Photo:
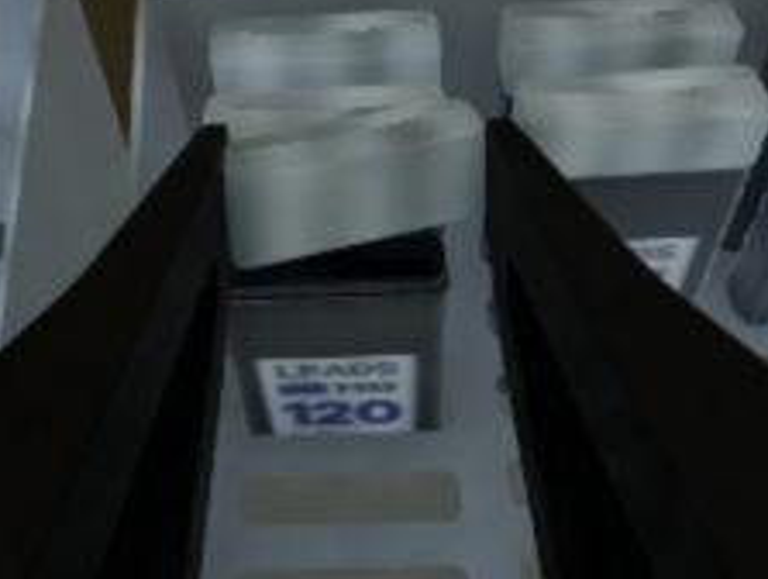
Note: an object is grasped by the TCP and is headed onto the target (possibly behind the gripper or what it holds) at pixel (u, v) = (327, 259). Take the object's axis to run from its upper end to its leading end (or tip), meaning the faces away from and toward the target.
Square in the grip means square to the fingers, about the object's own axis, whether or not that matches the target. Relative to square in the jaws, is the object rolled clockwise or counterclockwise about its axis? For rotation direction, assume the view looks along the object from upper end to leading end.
Counterclockwise
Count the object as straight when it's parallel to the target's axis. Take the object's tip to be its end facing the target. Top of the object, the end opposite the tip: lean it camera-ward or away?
Camera-ward
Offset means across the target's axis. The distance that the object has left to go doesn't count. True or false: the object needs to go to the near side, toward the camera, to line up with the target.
False
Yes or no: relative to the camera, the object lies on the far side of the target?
No
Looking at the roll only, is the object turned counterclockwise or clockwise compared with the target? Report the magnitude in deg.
Counterclockwise, 16 deg
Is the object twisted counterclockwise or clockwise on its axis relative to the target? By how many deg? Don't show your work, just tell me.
Counterclockwise, 16 deg
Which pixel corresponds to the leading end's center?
(358,221)
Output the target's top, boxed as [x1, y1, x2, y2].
[212, 230, 441, 288]
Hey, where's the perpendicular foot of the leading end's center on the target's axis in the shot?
(322,210)
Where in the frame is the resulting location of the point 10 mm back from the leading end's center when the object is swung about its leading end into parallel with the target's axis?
(355,175)
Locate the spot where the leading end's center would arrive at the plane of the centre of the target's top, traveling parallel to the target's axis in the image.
(361,269)
